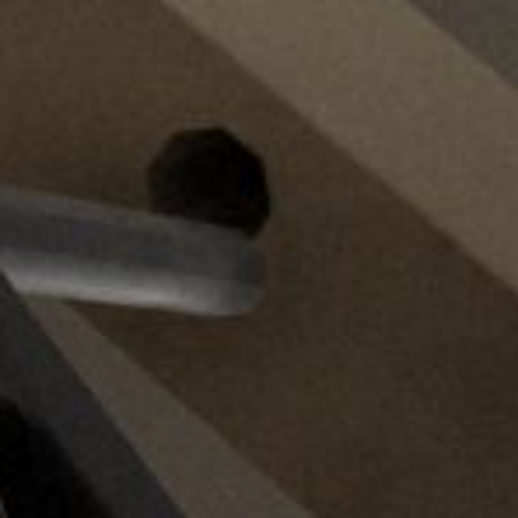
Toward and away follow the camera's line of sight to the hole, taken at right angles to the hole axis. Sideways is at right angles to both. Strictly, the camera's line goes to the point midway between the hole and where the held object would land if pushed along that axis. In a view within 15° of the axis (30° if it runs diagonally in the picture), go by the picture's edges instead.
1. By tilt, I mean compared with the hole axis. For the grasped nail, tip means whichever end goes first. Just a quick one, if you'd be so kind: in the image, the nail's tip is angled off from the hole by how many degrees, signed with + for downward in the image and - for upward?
+14°
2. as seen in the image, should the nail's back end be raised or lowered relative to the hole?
it should be lowered.
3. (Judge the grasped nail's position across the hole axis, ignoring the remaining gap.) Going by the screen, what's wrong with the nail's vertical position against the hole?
It's low
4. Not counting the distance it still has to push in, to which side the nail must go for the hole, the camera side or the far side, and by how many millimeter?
To the far side, 4.6 mm.
